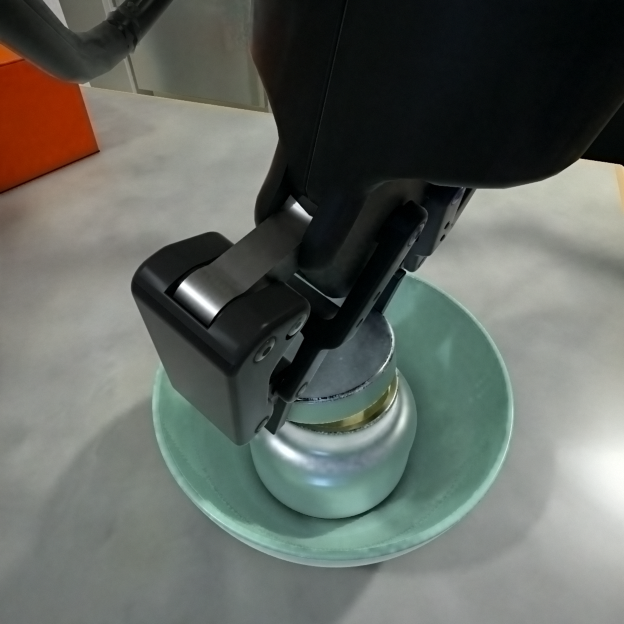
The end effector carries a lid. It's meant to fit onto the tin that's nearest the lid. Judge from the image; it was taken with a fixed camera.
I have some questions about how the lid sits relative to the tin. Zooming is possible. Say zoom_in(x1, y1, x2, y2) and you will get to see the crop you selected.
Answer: zoom_in(210, 280, 480, 550)
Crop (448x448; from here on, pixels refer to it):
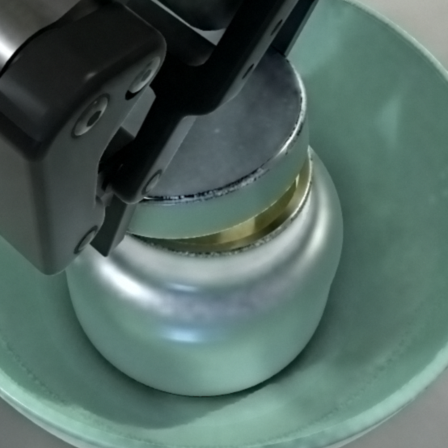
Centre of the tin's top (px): (201, 156)
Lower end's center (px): (184, 138)
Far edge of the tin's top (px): (203, 73)
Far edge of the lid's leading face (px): (189, 59)
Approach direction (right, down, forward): [0.01, 0.69, 0.72]
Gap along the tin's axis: 5.5 mm
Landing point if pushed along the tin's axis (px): (184, 151)
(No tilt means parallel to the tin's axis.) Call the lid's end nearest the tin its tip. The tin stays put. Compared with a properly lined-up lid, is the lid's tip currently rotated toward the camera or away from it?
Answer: The tip is rotated 6° toward the camera.
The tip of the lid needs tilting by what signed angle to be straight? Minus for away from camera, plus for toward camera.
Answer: -6°
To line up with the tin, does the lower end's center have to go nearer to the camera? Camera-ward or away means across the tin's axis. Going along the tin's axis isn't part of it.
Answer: Yes
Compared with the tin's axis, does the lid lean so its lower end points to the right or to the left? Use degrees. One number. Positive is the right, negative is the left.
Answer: 8
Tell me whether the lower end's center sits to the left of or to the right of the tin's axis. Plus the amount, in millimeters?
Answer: Left, 4.7 mm
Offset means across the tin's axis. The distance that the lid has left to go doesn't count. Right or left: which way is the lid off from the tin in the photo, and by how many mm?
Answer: Left, 4.7 mm
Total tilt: 10 deg
